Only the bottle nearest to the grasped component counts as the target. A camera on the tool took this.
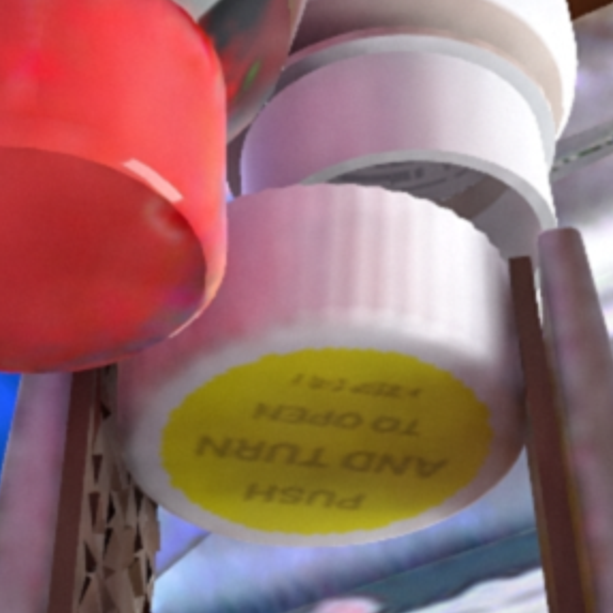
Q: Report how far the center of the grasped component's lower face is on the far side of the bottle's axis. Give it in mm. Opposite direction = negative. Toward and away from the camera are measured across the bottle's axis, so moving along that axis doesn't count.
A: -2.1

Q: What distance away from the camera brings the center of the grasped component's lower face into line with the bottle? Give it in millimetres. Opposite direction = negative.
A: 2.1

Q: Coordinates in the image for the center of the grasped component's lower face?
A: [318, 316]

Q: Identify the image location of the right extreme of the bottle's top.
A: [560, 242]

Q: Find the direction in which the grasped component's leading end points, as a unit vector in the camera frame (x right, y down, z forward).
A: [-0.07, -0.79, 0.62]

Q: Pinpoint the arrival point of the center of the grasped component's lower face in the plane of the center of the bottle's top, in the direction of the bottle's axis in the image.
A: [313, 252]

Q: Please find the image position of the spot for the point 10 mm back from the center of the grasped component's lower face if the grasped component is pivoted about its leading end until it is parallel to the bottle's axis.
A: [325, 402]
